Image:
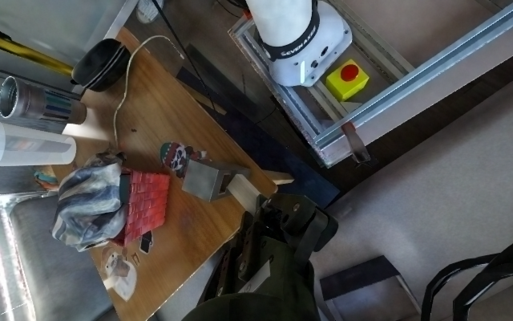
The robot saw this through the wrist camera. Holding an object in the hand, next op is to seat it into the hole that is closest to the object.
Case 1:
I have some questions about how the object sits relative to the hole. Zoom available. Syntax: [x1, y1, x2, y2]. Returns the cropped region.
[180, 140, 280, 240]
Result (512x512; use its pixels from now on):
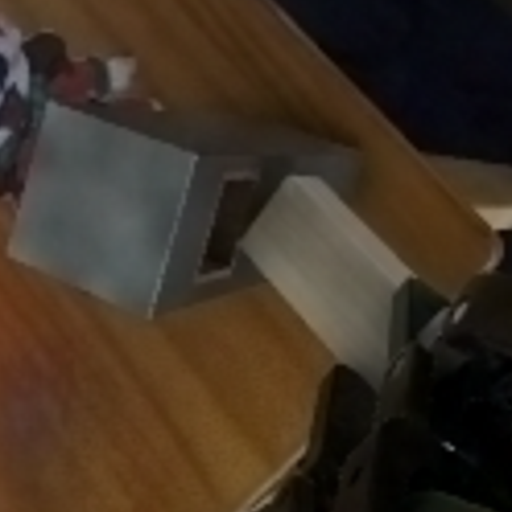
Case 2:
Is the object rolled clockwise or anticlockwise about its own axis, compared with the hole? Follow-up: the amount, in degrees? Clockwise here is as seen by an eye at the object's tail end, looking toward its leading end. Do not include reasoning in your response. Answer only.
0°
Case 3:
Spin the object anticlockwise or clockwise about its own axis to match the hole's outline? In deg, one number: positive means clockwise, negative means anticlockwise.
0
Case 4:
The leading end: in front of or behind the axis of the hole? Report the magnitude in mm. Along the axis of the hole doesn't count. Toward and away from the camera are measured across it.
Hard to tell from this view: somewhere between 3.0 mm behind and 13.0 mm behind. A closer look or another angle would help.
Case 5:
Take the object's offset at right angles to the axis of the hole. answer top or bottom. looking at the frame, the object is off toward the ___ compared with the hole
top
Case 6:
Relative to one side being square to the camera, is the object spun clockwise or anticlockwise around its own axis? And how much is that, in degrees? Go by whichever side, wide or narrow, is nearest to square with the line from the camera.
anticlockwise, 25°
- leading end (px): (278, 209)
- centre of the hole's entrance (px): (227, 225)
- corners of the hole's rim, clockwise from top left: (225, 180), (256, 178), (230, 267), (197, 276)
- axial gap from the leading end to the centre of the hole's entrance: 6.2 mm
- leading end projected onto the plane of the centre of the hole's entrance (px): (258, 202)
